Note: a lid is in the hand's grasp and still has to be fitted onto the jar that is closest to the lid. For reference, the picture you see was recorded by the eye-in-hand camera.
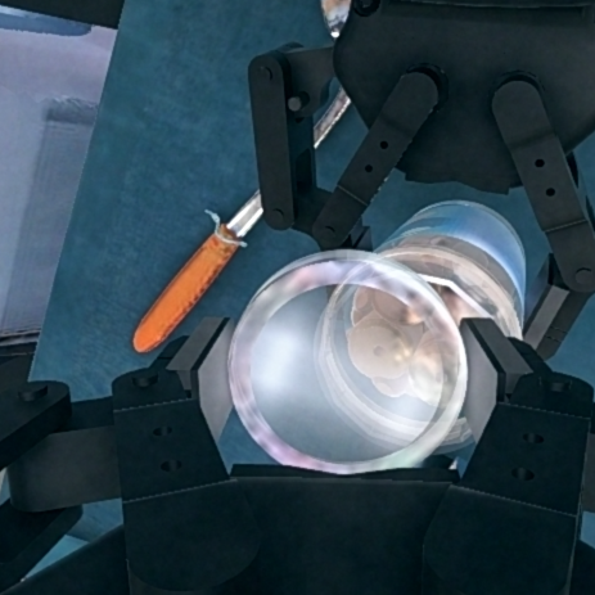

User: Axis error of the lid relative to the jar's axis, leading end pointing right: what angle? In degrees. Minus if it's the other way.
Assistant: -15.0
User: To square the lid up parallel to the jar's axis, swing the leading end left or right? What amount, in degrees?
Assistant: 15.0° right
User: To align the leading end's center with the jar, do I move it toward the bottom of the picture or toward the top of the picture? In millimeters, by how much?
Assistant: 3.4 mm down
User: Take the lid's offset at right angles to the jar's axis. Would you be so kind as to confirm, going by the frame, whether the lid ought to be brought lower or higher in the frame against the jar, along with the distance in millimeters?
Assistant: Lower, 3.4 mm
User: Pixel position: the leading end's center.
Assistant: [345, 359]
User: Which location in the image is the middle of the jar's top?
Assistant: [405, 363]
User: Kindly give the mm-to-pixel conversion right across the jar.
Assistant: 3.9
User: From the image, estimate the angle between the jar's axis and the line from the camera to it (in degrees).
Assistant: 24.3
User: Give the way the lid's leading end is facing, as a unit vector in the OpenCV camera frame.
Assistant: [0.10, -0.20, 0.97]
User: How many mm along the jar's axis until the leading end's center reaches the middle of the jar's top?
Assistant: 11.1 mm
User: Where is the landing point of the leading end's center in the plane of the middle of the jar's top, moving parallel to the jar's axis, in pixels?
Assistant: [357, 344]
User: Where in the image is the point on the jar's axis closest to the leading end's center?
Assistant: [396, 379]
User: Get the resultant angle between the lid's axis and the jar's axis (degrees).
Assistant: 15.1
